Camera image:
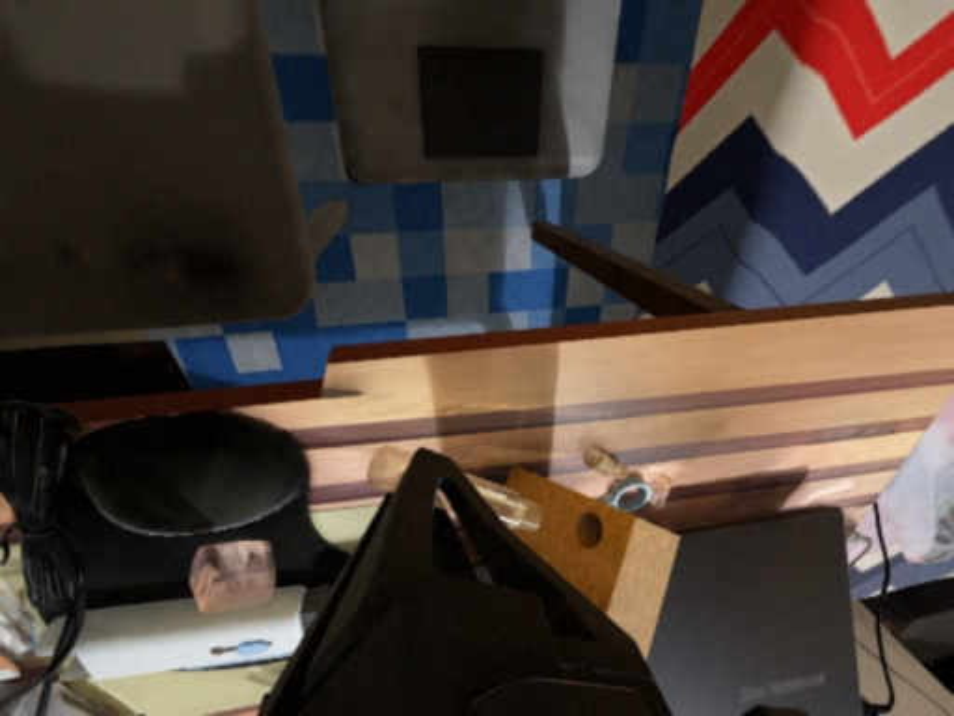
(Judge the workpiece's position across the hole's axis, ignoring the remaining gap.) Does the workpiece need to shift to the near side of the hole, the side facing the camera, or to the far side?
near

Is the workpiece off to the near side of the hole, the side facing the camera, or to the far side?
far

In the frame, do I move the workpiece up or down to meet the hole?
up

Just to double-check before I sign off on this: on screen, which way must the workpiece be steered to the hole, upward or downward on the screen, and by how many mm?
Upward, 3.3 mm
